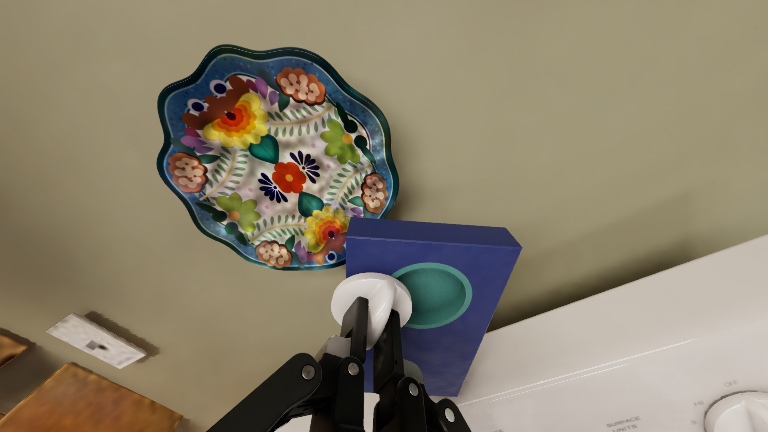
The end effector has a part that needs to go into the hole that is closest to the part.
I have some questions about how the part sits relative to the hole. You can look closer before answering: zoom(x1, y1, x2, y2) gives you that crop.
zoom(250, 72, 610, 432)
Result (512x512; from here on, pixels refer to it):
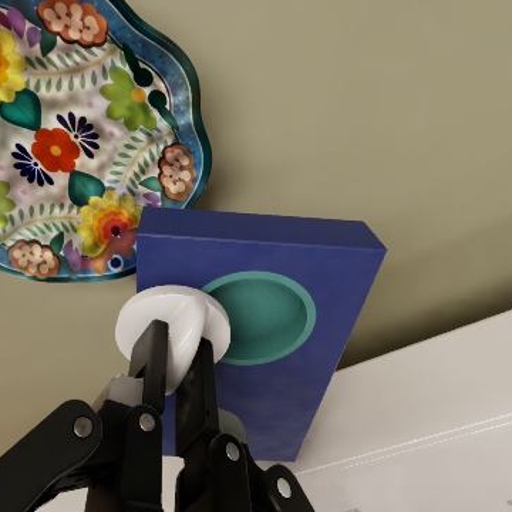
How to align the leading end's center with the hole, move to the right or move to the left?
right
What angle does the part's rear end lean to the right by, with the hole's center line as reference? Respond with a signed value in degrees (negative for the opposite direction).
+0.3
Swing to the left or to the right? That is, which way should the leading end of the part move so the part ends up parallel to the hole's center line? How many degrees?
0.3° right
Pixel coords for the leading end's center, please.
[173, 328]
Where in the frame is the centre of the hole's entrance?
[249, 322]
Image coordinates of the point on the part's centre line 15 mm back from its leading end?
[171, 357]
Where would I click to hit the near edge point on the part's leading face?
[167, 285]
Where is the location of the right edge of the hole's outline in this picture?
[307, 320]
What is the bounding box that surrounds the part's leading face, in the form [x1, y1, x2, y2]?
[117, 285, 229, 365]
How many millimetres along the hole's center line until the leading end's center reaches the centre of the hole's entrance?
2 mm
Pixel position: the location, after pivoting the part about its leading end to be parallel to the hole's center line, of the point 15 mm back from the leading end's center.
[171, 357]
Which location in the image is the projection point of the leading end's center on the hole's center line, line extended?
[249, 326]
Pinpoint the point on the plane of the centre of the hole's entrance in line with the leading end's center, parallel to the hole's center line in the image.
[173, 324]
